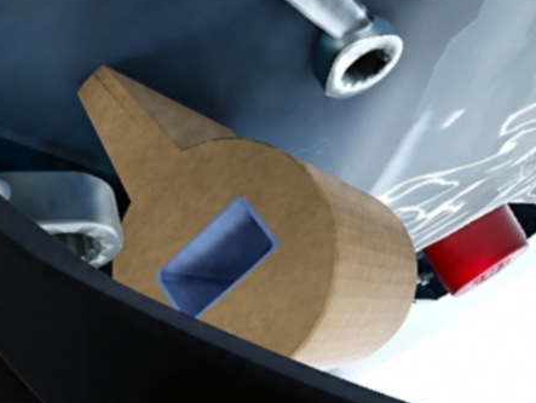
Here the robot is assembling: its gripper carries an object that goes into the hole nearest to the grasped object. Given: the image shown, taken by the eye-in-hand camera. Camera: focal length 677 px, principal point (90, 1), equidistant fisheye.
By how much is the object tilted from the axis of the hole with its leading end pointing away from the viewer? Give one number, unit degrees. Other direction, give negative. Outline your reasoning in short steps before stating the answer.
If it were straight, the object would be seen about 40° from end-on
It's seen about 48° from end-on
Its back end leans 48 - 40 = 8° away from the viewer, so its leading end points toward the viewer
Answer: -8
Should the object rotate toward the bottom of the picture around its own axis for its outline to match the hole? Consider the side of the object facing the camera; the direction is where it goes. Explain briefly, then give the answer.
Across its leading end, its midline runs from (96, 217) to (105, 266)
Matched to the hole, that would run from (91, 221) to (110, 262)
So it's rolled about 14° toward the bottom of the picture
Answer: No
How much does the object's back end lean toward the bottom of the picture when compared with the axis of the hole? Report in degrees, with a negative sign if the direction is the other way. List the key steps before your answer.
Leading end at (100, 241)
10 mm back along its center line: (46, 224)
If it were straight, that would be at (52, 231)
The difference has a component of 5.4 px toward the top of the picture
At about 7.52 px/mm, that's 5.4 / 7.52 = 0.7 mm
Its back end leans asin(0.7 / 10) = 4° that way, so its leading end points toward the bottom of the picture
Answer: -4
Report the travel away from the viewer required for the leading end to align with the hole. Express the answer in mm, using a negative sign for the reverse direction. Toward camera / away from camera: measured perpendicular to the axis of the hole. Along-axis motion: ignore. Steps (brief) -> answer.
Leading end at (100, 241), hole at (213, 261)
Gap along the axis ≈ 24.1 mm
Pushed straight in, it lands at (190, 258)
Its miss has a component of 23.5 px away from the viewer
Scale that way ≈ 5.13 px/mm
Offset = 23.5 / 5.13 = 4.6 mm
Answer: -4.6
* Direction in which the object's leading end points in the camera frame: [0.72, 0.44, 0.54]
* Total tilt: 9 degrees
